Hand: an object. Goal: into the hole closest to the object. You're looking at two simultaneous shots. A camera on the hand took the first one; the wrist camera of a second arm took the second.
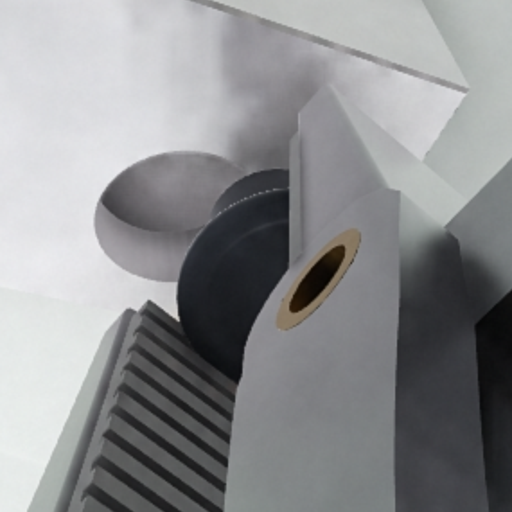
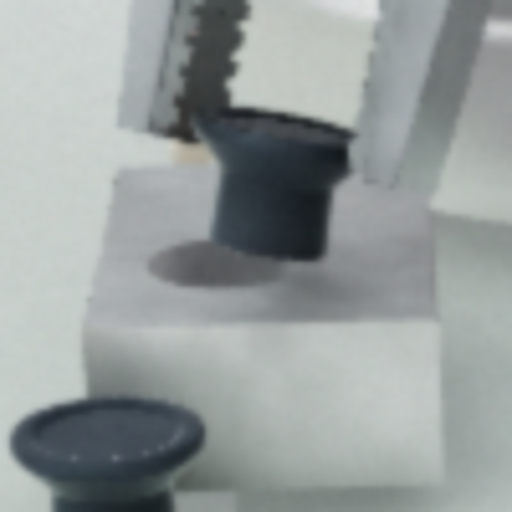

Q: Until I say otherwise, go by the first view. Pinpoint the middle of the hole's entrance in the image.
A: [180, 219]
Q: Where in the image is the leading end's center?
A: [273, 228]
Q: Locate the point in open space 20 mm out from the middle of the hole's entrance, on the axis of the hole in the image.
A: [197, 334]
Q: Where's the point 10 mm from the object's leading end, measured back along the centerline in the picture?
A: [283, 268]
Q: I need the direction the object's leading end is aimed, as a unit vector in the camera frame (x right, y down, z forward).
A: [-0.08, -0.46, 0.88]
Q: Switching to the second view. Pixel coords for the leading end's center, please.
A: [266, 246]
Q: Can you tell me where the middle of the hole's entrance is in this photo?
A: [225, 263]
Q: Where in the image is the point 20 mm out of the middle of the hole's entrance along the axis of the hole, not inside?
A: [216, 125]
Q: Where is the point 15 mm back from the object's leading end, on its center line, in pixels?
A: [283, 140]
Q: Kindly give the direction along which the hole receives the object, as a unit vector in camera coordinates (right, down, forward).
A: [-0.03, 0.91, 0.41]
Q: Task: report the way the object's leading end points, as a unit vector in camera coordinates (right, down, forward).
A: [-0.20, 0.95, 0.25]
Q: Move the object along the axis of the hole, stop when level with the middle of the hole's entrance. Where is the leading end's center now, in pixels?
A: [268, 284]
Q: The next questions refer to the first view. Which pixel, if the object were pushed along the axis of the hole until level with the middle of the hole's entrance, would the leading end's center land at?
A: [266, 200]
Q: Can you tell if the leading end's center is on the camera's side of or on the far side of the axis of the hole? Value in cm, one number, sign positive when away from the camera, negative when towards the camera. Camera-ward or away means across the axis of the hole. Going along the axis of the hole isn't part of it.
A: -0.03
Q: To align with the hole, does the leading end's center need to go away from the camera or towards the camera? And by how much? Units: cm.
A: Away, 0.03 cm
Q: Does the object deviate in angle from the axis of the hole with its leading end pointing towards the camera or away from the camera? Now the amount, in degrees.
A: Away, 14°
